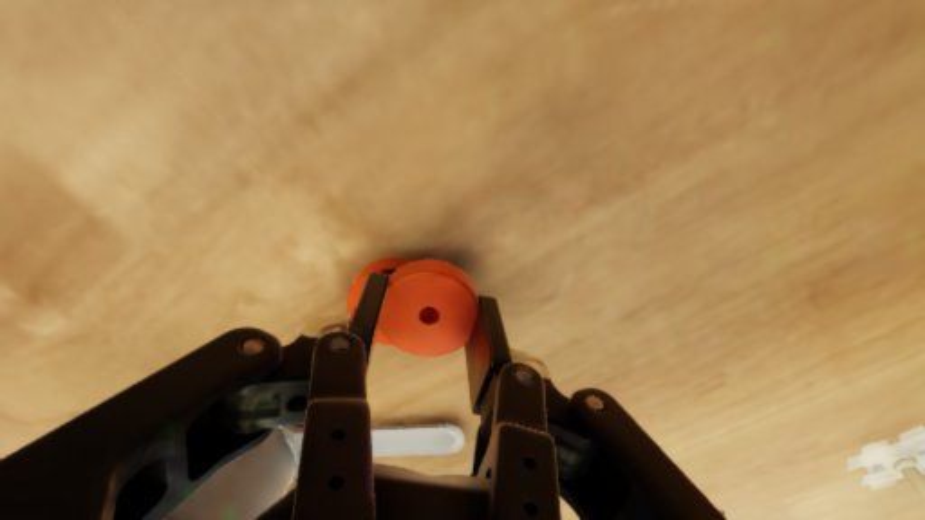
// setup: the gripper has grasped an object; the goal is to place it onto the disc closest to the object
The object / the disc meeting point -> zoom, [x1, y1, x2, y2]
[280, 140, 540, 400]
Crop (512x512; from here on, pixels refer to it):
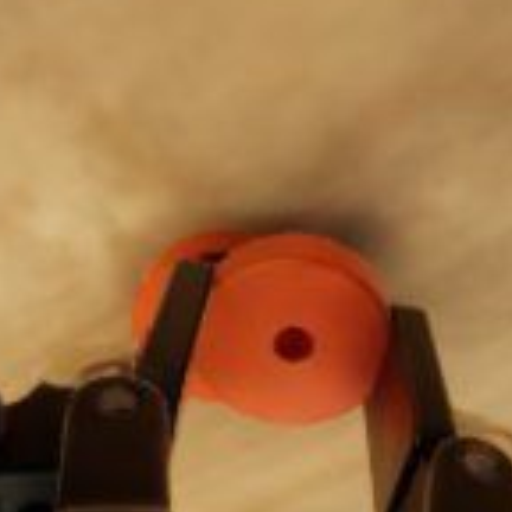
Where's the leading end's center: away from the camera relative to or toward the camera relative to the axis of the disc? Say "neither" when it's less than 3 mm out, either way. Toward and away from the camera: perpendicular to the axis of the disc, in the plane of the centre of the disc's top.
Toward
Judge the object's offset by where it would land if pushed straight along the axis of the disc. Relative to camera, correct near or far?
Far
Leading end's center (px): [294, 316]
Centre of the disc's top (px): [223, 334]
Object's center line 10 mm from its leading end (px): [292, 347]
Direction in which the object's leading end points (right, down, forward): [-0.04, -0.45, 0.89]
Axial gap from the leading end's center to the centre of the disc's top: 2 mm
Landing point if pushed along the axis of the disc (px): [295, 309]
